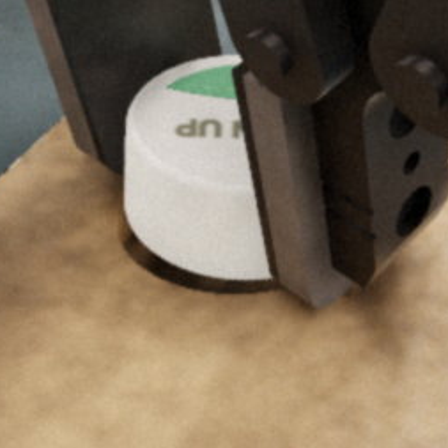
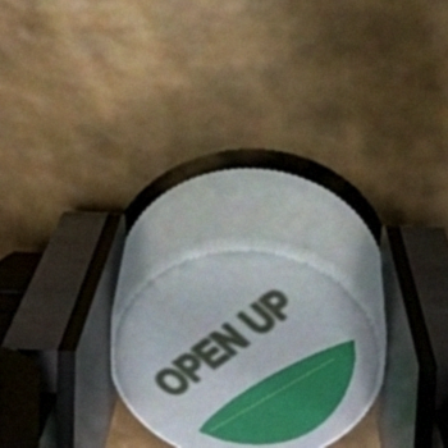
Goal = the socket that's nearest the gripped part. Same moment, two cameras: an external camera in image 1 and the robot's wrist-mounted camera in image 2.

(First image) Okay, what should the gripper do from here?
Swing the gripped part's back end 3° left, pivoting on its leading end. Then push it straight in.
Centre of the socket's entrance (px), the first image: (242, 209)
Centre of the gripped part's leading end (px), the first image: (244, 200)
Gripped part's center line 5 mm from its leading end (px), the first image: (246, 170)
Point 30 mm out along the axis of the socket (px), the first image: (239, 10)
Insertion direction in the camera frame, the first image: [-0.06, 0.85, 0.52]
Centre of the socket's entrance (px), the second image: (249, 271)
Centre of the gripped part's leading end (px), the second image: (251, 280)
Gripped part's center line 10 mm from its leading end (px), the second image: (247, 336)
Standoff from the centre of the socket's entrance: 1.0 mm
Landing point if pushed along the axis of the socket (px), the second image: (251, 275)
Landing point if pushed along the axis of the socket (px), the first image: (244, 206)
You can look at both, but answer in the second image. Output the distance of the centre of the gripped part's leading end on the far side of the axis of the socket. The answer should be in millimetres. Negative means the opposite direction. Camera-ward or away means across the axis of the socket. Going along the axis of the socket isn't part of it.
0.6
